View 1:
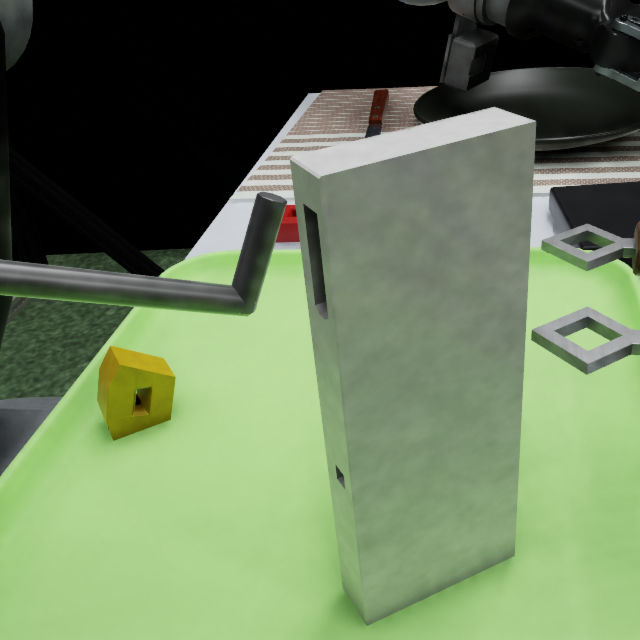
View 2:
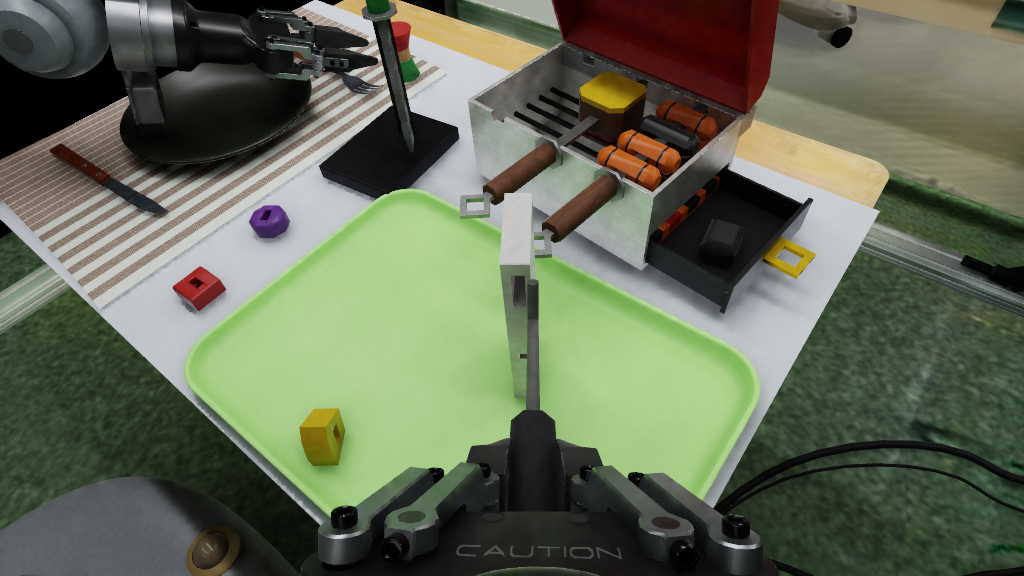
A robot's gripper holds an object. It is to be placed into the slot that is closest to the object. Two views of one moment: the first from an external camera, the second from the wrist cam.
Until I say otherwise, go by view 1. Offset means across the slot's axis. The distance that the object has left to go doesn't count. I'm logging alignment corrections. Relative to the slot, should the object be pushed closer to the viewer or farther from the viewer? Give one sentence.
It should be pushed farther from the viewer.
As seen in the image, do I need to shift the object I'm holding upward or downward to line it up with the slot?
downward
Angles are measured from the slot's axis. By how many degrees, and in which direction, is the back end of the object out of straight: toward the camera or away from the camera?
14°, toward the camera
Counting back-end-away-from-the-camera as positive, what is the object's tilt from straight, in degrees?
-14 degrees
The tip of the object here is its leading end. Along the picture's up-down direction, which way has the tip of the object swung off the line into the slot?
Downward
